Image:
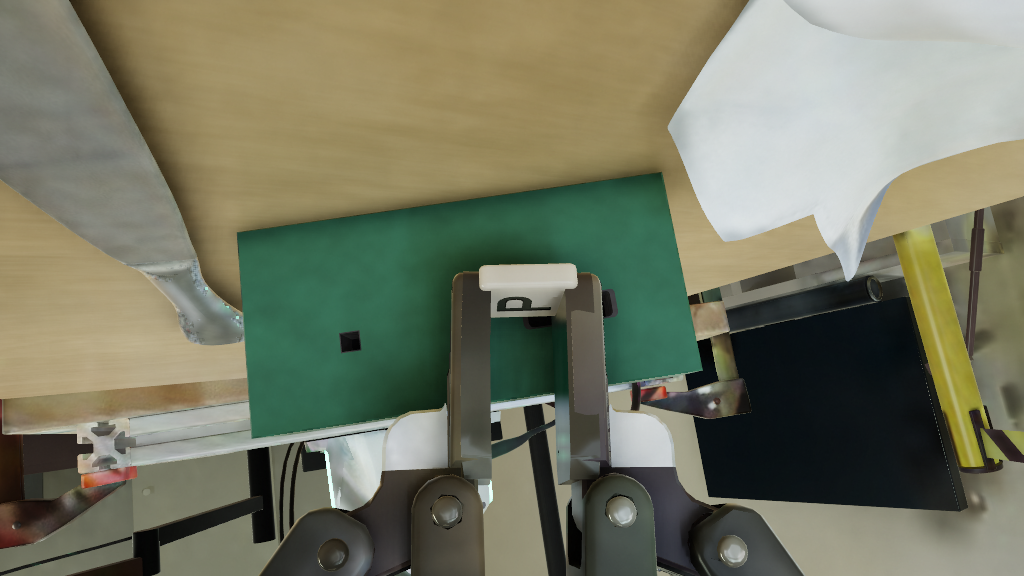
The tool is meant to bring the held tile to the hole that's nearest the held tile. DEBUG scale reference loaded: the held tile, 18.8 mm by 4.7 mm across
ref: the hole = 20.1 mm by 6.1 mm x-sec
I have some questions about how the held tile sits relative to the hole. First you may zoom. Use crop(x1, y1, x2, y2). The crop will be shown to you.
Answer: crop(360, 140, 680, 460)
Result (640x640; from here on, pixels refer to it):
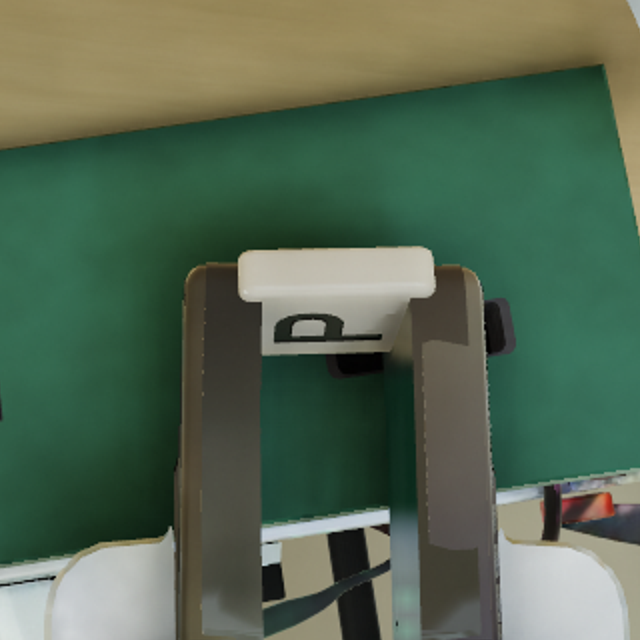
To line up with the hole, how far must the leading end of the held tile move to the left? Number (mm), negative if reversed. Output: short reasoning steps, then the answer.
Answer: Leading end at (323,335), hole at (419,338)
Gap along the axis ≈ 13.3 mm
Pushed straight in, it lands at (321,353)
Its miss has a component of 97.7 px to the left
Scale that way ≈ 8.46 px/mm
Offset = 97.7 / 8.46 = 11.5 mm
=> -11.5
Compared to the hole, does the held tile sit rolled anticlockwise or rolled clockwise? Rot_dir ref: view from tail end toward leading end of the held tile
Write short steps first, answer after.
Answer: Across its leading end, its midline runs from (236,337) to (409,333)
Matched to the hole, that would run from (237,346) to (408,324)
So it's rolled about 6° clockwise
=> Clockwise
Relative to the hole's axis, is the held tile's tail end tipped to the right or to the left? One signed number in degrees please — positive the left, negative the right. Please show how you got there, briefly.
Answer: Leading end at (323,335)
10 mm back along its center line: (330,302)
If it were straight, that would be at (325,319)
The difference has a component of 5.6 px to the right
At about 9.93 px/mm, that's 5.6 / 9.93 = 0.6 mm
Its tail end leans asin(0.6 / 10) = 3° that way, so its leading end points to the left
=> -3
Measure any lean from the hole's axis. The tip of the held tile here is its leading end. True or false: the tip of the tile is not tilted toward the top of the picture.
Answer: True
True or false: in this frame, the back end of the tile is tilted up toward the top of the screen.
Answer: True
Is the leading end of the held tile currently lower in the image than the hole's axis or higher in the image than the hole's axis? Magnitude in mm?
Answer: 1.8 mm lower
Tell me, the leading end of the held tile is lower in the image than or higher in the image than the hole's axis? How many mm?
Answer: 1.8 mm lower
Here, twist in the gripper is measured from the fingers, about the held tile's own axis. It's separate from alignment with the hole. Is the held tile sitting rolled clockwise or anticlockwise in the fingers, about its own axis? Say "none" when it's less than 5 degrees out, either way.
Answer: none
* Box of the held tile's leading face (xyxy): [236, 312, 411, 358]
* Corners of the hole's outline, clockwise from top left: (331,325), (498,301), (507,351), (339,376)
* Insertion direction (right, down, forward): [0.00, 0.19, 0.98]
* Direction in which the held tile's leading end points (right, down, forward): [-0.06, 0.36, 0.93]
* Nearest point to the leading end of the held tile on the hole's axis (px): (430,318)
